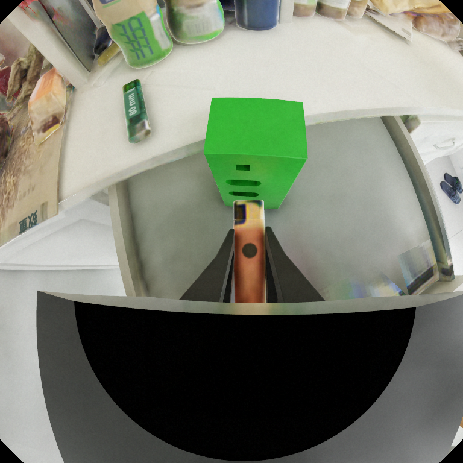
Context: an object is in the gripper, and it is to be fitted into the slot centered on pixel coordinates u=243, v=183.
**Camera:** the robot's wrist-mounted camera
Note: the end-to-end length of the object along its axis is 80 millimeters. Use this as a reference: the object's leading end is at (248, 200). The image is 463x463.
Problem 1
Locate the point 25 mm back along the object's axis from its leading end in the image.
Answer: (249, 234)
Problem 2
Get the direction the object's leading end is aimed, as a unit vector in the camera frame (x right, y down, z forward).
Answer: [-0.01, -0.99, 0.11]
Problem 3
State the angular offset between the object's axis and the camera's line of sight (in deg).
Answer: 75.7
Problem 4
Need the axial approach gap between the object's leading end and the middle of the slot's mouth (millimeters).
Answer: 9
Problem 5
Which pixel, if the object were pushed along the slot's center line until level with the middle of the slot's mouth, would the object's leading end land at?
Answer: (249, 188)
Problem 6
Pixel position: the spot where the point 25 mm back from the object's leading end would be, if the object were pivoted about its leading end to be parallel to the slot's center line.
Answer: (246, 234)
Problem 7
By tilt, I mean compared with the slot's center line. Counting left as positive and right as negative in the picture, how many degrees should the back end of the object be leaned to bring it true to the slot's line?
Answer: 4.9°
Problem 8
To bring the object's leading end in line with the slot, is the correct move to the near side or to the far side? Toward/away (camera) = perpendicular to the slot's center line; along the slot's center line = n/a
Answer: near side
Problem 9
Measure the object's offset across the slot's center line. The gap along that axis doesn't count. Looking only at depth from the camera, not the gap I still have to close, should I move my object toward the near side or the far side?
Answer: Toward the near side.
